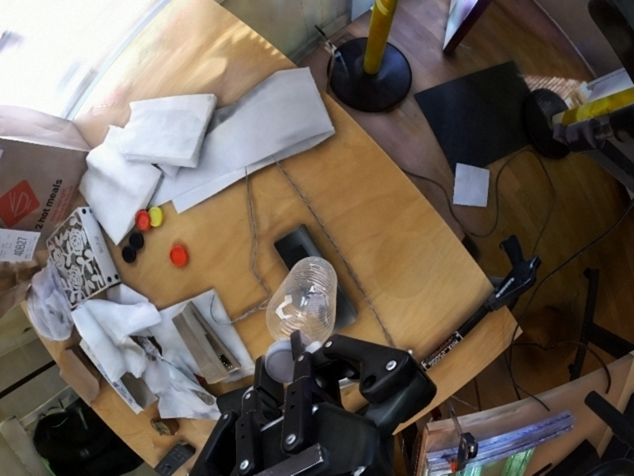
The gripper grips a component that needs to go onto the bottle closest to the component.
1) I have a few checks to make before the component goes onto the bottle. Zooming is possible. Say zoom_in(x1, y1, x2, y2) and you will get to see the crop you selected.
zoom_in(250, 300, 360, 410)
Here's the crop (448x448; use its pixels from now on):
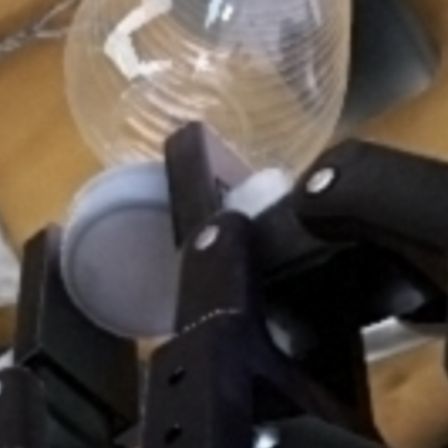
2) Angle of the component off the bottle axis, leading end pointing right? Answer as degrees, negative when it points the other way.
-5
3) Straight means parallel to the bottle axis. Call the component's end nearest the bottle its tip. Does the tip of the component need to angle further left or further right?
Further right
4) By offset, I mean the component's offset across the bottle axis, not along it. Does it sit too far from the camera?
Yes.
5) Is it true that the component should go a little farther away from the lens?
No
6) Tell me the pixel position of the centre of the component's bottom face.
[149, 237]
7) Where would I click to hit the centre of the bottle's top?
[180, 140]
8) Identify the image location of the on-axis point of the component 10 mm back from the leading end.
[146, 265]
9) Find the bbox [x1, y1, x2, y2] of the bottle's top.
[108, 74, 251, 202]
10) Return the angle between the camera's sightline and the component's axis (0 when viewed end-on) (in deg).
27°
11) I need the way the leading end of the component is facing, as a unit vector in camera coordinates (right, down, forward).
[-0.04, -0.05, 1.00]
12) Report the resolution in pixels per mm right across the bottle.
5.3
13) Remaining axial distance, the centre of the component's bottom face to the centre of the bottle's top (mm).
34 mm
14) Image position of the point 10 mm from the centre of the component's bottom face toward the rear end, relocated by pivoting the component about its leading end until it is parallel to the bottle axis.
[139, 268]
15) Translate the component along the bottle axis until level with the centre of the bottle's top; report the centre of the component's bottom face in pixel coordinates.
[179, 150]
